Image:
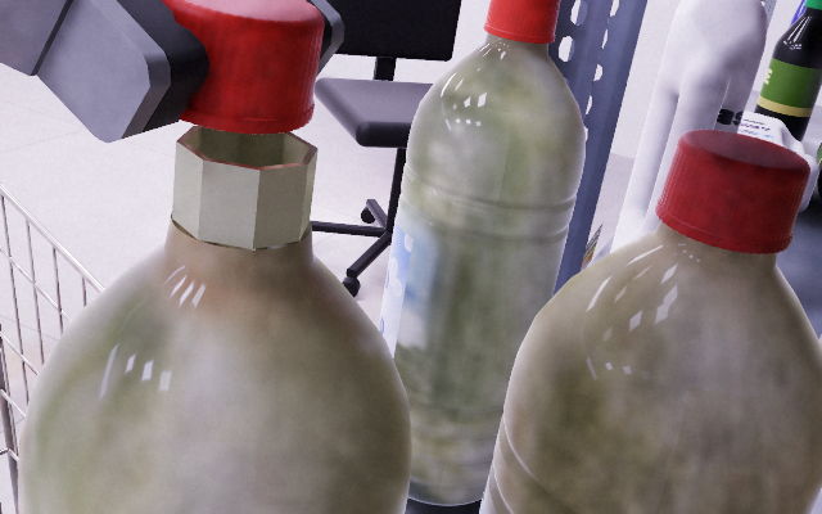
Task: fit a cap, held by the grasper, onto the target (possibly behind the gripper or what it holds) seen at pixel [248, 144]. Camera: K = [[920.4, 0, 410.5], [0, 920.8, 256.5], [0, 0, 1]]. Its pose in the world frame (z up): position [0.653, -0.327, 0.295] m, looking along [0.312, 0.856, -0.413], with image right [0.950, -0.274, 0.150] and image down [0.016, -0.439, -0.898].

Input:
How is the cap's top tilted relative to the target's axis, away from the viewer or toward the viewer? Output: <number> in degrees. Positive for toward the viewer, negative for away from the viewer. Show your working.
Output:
Bottom at (228, 101)
10 mm back along its center line: (235, 47)
If it were straight, that would be at (232, 46)
The difference has a component of 0.7 px toward the viewer
At about 1.31 px/mm, that's 0.7 / 1.31 = 0.5 mm
Its top leans asin(0.5 / 10) = 3° that way, so its bottom points away from the viewer
So: 3

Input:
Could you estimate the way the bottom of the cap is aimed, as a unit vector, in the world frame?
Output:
[-0.06, 0.06, -1.00]

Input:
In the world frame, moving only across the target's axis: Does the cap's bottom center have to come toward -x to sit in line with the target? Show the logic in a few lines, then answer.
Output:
Move to the right ≈ 4.2 mm, along [0.99, -0.13, 0.00]
Move away from the viewer ≈ -5.3 mm, along [0.13, 0.99, 0.00]
x: 4.2 × 0.99 + -5.3 × 0.13 = 3.5 mm
So: No

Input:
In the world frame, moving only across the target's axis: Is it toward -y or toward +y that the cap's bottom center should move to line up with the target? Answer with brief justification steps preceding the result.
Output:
Move to the right ≈ 4.2 mm, along [0.99, -0.13, 0.00]
Move away from the viewer ≈ -5.3 mm, along [0.13, 0.99, 0.00]
y: 4.2 × -0.13 + -5.3 × 0.99 = -5.8 mm
So: -y

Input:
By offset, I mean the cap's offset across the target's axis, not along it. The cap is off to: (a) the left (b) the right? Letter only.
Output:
a

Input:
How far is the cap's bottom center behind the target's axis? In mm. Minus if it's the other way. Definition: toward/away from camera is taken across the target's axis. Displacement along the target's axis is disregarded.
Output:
5.3

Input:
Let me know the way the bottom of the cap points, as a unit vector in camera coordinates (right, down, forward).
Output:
[-0.22, 0.87, 0.45]

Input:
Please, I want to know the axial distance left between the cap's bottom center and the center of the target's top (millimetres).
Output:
6.1

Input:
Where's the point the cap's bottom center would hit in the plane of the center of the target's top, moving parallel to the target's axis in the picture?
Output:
(225, 133)
